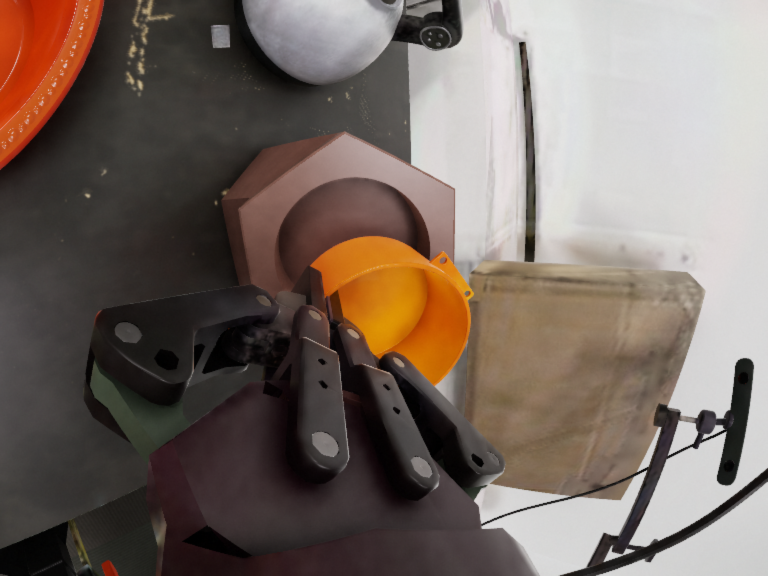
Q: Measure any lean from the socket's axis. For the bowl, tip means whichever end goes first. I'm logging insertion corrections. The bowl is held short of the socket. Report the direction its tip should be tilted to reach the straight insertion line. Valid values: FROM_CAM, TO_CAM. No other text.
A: FROM_CAM
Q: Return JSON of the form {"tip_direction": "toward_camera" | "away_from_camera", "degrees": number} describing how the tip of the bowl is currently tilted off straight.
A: {"tip_direction": "toward_camera", "degrees": 7}
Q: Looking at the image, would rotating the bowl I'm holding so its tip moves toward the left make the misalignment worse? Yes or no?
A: Yes
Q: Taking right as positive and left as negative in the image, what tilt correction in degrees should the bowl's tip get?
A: 6°
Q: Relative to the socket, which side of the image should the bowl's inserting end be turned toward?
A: Right
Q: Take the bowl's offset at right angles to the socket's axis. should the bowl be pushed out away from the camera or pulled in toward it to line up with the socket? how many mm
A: pulled in toward the camera, 24.0 mm
